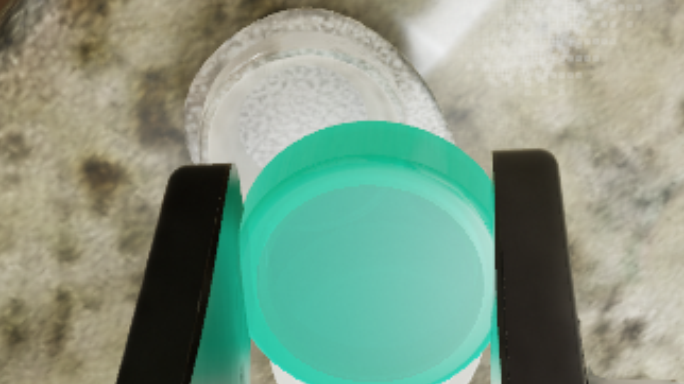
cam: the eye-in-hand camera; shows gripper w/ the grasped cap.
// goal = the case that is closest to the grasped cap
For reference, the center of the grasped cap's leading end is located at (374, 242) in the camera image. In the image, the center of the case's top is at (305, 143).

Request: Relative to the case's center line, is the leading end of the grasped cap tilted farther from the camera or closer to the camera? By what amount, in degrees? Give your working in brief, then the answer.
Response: Leading end at (374, 242)
10 mm back along its center line: (369, 294)
If it were straight, that would be at (384, 297)
The difference has a component of 4.3 px closer to the camera
At about 7.88 px/mm, that's 4.3 / 7.88 = 0.5 mm
Its back end leans asin(0.5 / 10) = 3° that way, so its leading end points farther from the camera
So: 3 degrees farther

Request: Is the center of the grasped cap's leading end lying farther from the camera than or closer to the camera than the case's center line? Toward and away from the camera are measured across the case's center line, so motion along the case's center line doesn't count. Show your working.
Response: Leading end at (374, 242), case at (305, 143)
Gap along the axis ≈ 22.4 mm
Pushed straight on, it lands at (356, 146)
Its miss has a component of 11.4 px farther from the camera
Scale that way ≈ 6.64 px/mm
Offset = 11.4 / 6.64 = 1.7 mm
So: Farther

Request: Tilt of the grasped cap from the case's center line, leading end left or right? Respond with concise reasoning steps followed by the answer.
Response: Leading end at (374, 242)
10 mm back along its center line: (369, 294)
If it were straight, that would be at (384, 297)
The difference has a component of 14.2 px left
At about 9.49 px/mm, that's 14.2 / 9.49 = 1.5 mm
Its back end leans asin(1.5 / 10) = 9° that way, so its leading end points right
So: Right
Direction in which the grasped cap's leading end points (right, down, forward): [0.01, -0.30, 0.96]
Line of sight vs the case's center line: 29 degrees
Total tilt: 9 degrees
